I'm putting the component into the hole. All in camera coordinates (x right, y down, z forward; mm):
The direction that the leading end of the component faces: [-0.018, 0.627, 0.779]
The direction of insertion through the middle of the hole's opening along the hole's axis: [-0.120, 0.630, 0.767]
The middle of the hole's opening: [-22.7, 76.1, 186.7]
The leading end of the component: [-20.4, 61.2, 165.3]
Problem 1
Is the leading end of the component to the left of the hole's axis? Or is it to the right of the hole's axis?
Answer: Left

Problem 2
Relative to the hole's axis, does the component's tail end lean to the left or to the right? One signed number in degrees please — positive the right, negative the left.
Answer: -6

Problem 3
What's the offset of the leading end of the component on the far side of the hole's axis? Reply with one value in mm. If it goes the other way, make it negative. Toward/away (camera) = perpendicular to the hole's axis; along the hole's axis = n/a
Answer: -2.1

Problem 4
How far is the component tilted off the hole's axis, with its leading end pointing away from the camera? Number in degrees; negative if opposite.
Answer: +1
